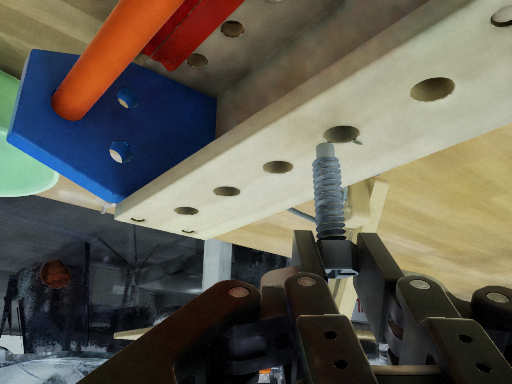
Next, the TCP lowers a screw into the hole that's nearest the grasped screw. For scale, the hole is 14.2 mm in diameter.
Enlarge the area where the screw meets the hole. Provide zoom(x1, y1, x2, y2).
zoom(220, 100, 390, 270)
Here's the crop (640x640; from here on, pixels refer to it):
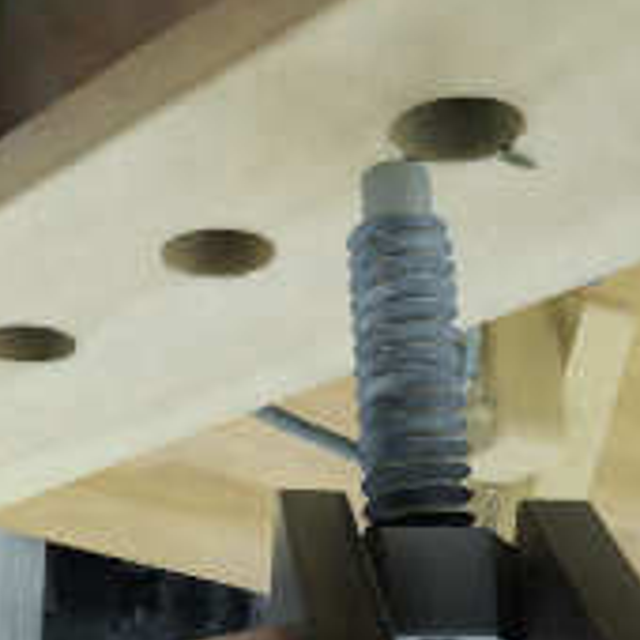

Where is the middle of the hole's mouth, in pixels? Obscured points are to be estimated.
(457, 131)

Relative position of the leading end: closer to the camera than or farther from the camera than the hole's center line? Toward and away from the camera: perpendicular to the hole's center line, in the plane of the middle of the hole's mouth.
closer

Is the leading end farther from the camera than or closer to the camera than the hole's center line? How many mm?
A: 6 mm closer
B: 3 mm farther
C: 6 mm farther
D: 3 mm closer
D

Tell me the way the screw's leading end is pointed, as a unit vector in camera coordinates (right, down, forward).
[-0.01, -0.93, 0.37]

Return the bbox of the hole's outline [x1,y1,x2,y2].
[390, 97, 525, 163]

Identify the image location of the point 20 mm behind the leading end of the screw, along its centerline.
(407, 349)

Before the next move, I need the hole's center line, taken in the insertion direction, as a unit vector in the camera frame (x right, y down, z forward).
[0.01, -0.92, 0.38]

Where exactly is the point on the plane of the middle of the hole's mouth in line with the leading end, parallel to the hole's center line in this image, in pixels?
(392, 122)

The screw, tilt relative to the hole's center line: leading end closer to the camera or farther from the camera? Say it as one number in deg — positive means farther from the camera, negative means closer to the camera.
-1

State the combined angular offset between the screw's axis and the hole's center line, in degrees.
1
